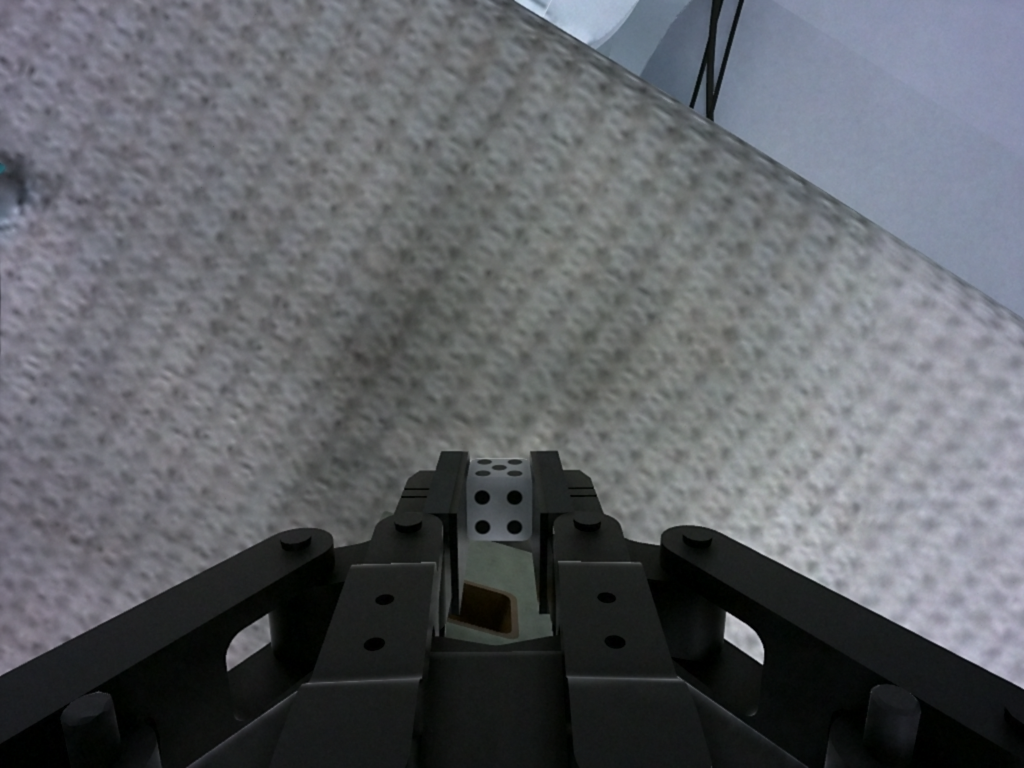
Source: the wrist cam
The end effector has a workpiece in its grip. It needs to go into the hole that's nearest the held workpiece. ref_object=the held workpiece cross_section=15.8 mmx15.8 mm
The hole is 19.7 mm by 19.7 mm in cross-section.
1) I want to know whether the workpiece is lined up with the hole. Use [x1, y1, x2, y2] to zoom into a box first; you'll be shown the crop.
[370, 450, 600, 680]
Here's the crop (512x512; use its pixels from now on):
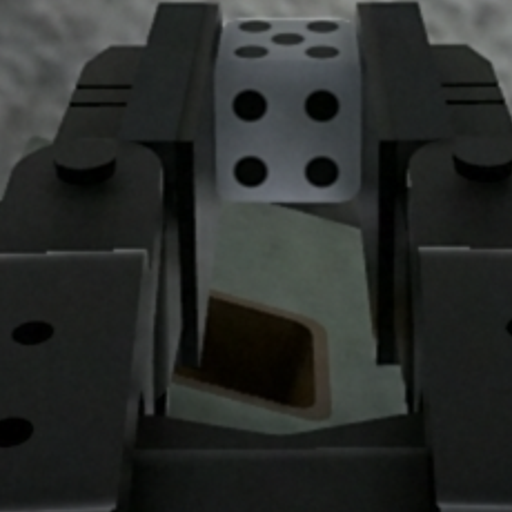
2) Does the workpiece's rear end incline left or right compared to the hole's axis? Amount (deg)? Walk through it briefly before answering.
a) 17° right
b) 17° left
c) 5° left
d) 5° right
Leading end at (288, 173)
10 mm back along its center line: (288, 89)
If it were straight, that would be at (315, 89)
The difference has a component of 26.3 px left
At about 9.21 px/mm, that's 26.3 / 9.21 = 2.9 mm
Its rear end leans asin(2.9 / 10) = 17° that way, so its leading end points right
Answer: b
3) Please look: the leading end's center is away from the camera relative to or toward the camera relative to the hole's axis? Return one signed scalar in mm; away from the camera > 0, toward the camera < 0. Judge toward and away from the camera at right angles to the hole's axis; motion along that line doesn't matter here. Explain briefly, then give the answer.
Leading end at (288, 173), hole at (230, 343)
Gap along the axis ≈ 20.9 mm
Pushed straight in, it lands at (233, 345)
Its miss has a component of 0.8 px toward the camera
Scale that way ≈ 4.27 px/mm
Offset = 0.8 / 4.27 = 0.2 mm
Answer: -0.2
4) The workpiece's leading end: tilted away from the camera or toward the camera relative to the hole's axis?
Away
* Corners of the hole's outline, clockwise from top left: (154, 280), (312, 325), (316, 413), (137, 363)
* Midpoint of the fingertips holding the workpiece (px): (288, 110)
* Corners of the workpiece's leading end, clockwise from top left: (223, 142), (357, 142), (360, 208), (212, 207)
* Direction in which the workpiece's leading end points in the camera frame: [0.00, 0.97, 0.24]
